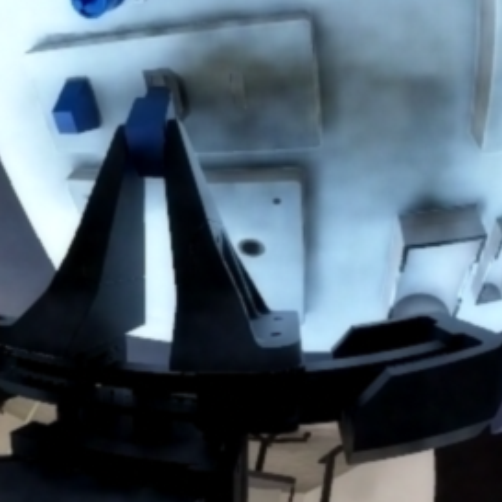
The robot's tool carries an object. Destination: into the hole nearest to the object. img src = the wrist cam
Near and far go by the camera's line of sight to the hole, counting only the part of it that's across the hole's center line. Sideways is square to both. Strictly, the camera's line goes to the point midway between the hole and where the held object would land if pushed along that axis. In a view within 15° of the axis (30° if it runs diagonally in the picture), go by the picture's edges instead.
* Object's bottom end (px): [162, 105]
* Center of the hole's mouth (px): [167, 97]
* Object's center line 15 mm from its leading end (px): [155, 130]
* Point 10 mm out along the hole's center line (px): [159, 109]
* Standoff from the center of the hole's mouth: 6.7 mm
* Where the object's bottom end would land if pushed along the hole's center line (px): [168, 96]
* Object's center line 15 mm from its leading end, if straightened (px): [148, 126]
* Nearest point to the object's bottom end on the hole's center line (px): [162, 105]
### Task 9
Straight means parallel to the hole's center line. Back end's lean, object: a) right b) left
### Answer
a
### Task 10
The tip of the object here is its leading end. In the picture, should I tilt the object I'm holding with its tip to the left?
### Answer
No
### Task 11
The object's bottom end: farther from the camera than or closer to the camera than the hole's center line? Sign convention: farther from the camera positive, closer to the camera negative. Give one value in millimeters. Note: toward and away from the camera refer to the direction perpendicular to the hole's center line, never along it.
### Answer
-0.3
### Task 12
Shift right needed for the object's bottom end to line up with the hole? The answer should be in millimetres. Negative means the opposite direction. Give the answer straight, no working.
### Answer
0.0
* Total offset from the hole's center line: 0.3 mm
